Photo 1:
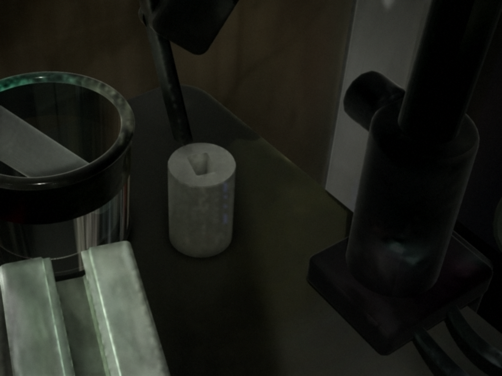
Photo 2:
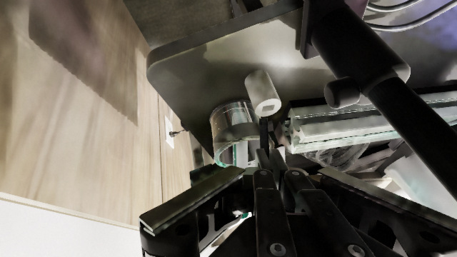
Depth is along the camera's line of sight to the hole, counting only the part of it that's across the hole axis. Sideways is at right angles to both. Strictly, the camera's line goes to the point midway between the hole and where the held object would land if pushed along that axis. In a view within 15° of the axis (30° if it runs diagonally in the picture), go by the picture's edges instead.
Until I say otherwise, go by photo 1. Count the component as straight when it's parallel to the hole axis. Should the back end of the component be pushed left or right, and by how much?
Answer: Right, 12°

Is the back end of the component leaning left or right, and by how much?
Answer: Left, 12°

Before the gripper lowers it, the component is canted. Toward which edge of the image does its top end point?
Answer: Left

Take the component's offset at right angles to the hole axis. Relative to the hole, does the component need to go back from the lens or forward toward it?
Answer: Forward toward the lens, 4.1 mm.

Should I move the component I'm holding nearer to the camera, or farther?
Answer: I should move it nearer.

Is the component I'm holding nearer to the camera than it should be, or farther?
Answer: It's farther than it should be.

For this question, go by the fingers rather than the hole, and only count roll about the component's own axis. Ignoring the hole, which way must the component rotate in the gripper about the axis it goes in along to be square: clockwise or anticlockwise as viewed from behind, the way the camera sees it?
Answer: clockwise

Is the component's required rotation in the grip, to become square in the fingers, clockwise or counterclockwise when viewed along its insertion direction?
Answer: Clockwise

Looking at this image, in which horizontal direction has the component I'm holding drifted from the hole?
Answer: To the left.

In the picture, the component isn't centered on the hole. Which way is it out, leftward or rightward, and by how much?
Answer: Leftward, 6.6 mm

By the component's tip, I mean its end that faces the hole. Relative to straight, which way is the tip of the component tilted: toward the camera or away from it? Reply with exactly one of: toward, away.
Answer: toward

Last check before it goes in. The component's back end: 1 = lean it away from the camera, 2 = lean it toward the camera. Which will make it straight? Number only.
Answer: 2

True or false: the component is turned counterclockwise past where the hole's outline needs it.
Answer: True
